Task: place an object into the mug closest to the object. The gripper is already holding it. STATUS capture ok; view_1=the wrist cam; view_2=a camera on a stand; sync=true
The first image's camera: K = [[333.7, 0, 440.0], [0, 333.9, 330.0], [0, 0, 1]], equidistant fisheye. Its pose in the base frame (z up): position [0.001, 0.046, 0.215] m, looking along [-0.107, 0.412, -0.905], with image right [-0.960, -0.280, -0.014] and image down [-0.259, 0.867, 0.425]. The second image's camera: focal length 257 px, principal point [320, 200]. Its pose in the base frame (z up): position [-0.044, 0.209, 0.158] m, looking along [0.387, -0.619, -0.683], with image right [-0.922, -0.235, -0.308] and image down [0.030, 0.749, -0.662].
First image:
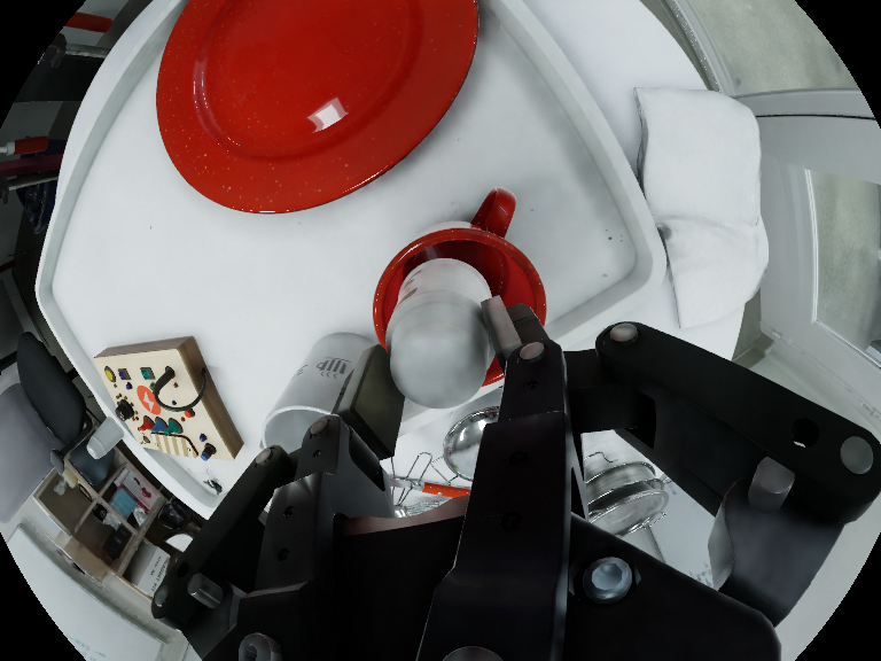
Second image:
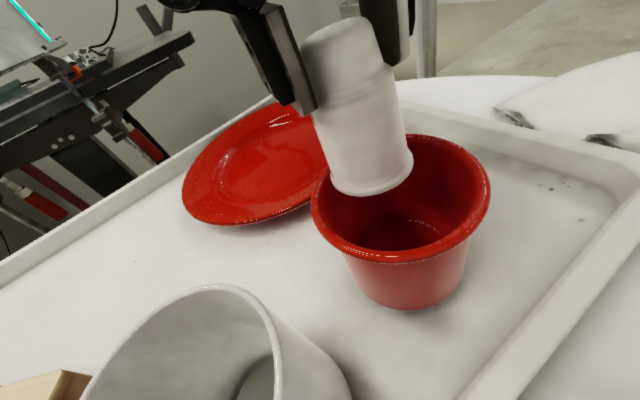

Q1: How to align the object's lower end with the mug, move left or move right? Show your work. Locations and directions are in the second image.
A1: Leading end at [370, 168], mug at [390, 184]
Gap along the axis ≈ 5.5 mm
Pushed straight in, it lands at [372, 175]
Its miss has a component of 16.0 px left
Scale that way ≈ 1.86 px/mm
Offset = 16.0 / 1.86 = 8.6 mm
Answer: Right

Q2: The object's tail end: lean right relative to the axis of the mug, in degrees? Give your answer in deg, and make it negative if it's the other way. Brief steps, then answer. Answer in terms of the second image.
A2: Leading end at [370, 168]
50 mm back along its center line: [345, 79]
If it were straight, that would be at [350, 80]
The difference has a component of 4.2 px left
At about 2.39 px/mm, that's 4.2 / 2.39 = 1.8 mm
Its tail end leans asin(1.8 / 50) = 2° that way, so its leading end points right
Answer: -2

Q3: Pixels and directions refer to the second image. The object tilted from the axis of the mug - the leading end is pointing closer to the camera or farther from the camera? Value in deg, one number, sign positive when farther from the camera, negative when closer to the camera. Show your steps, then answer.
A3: If it were straight, the object would be seen about 50° from end-on
It's seen about 53° from end-on
Its tail end leans 53 - 50 = 3° farther from the camera, so its leading end points closer to the camera
Answer: -3

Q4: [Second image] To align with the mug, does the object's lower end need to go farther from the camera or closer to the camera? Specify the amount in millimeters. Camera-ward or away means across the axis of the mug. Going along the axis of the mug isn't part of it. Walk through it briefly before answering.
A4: The second image: leading end at [370, 168], mug at [390, 184]
The first image: leading end at [445, 303], mug at [460, 318]
Let g be the gap along the axis, d the offset away from the second image's camera, and s the offset to the right in the second image
s ≈ -8.6 mm
In the second image it looks 10.4 mm out along the axis: 0.71 g + 0.7 d + 0.03 s = 10.4
In the first image it looks -8.0 mm out along the axis: 0.4 g - 0.9 d + 0.17 s = -8.0
Solving: g = 5.5 mm, d = 9.7 mm
Answer: 9.7 mm closer

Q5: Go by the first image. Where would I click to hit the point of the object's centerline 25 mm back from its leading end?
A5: [443, 321]

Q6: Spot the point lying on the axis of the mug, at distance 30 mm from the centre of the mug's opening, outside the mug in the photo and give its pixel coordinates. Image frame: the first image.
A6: [463, 346]

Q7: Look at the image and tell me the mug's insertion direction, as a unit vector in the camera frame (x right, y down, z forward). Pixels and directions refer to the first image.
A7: [0.01, -0.43, 0.90]

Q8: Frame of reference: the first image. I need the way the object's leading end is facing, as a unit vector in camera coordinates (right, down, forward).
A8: [0.04, -0.37, 0.93]

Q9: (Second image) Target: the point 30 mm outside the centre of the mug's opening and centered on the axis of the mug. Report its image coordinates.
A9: [382, 138]

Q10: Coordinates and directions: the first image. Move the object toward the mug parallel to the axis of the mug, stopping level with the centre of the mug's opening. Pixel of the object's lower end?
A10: [445, 300]

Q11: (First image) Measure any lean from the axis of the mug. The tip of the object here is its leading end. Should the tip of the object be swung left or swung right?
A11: It should be swung left.
